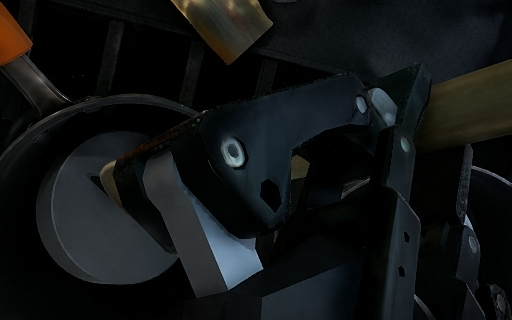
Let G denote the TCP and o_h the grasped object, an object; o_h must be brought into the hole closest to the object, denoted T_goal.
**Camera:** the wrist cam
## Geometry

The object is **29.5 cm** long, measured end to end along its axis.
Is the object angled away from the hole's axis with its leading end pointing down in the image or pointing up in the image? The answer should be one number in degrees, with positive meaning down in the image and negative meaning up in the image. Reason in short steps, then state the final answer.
Leading end at (123, 206)
50 mm back along its center line: (169, 194)
If it were straight, that would be at (162, 197)
The difference has a component of 1.5 px up in the image
At about 1.88 px/mm, that's 1.5 / 1.88 = 0.8 mm
Its back end leans asin(0.8 / 50) = 1° that way, so its leading end points down in the image
So: 1
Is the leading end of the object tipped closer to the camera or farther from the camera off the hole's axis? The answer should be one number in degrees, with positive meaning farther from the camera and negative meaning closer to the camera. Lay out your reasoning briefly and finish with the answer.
If it were straight, the object would be seen about 25° from end-on
It's seen about 30° from end-on
Its back end leans 30 - 25 = 5° farther from the camera, so its leading end points closer to the camera
So: -5
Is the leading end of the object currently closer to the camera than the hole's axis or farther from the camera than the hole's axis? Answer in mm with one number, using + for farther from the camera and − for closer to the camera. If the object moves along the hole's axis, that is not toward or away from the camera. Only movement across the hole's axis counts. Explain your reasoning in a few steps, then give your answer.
Leading end at (123, 206), hole at (129, 205)
Gap along the axis ≈ 0.6 mm
Pushed straight in, it lands at (122, 206)
Its miss has a component of 7.1 px closer to the camera
Scale that way ≈ 1.54 px/mm
Offset = 7.1 / 1.54 = 4.6 mm
So: -4.6
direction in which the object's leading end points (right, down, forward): [-0.67, 0.20, 0.71]
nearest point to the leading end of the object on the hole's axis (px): (130, 205)
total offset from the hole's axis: 4.6 mm
